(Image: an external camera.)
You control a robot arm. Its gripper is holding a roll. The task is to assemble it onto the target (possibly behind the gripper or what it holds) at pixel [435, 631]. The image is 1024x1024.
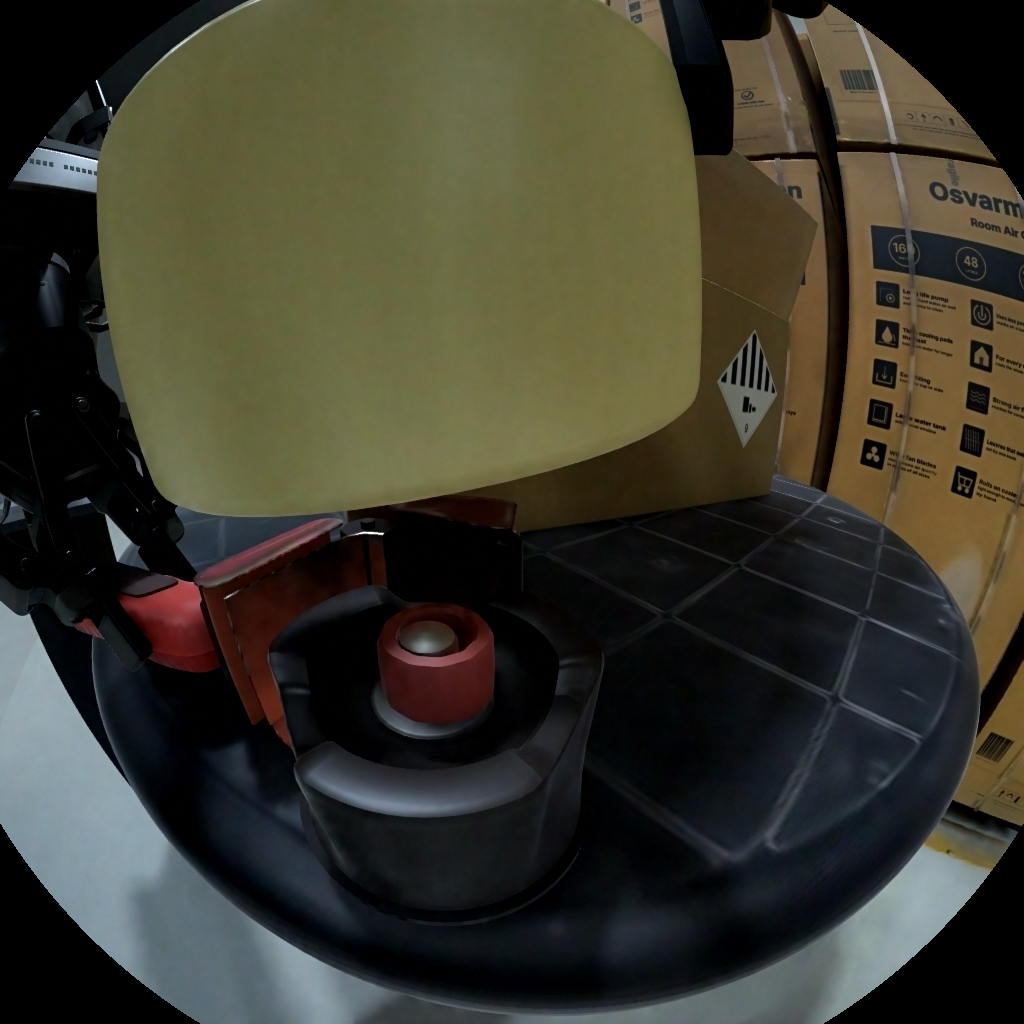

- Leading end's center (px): (418, 388)
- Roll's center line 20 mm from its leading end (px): (404, 283)
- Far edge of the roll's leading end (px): (417, 357)
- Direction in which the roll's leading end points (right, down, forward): [0.08, 0.86, 0.50]
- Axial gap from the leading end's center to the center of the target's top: 45.4 mm
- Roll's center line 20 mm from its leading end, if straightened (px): (422, 284)
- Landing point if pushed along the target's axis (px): (424, 601)
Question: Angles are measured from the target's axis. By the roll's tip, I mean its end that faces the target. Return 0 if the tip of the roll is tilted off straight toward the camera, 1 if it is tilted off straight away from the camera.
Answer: 1
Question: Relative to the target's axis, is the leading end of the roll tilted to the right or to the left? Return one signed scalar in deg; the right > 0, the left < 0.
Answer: 9
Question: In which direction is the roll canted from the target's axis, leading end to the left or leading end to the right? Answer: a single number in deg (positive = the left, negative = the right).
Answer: -9
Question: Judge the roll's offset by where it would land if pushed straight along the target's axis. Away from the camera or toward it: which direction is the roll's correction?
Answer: Toward the camera.
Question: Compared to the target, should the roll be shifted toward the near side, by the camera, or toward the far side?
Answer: Toward the near side, 11.7 mm.
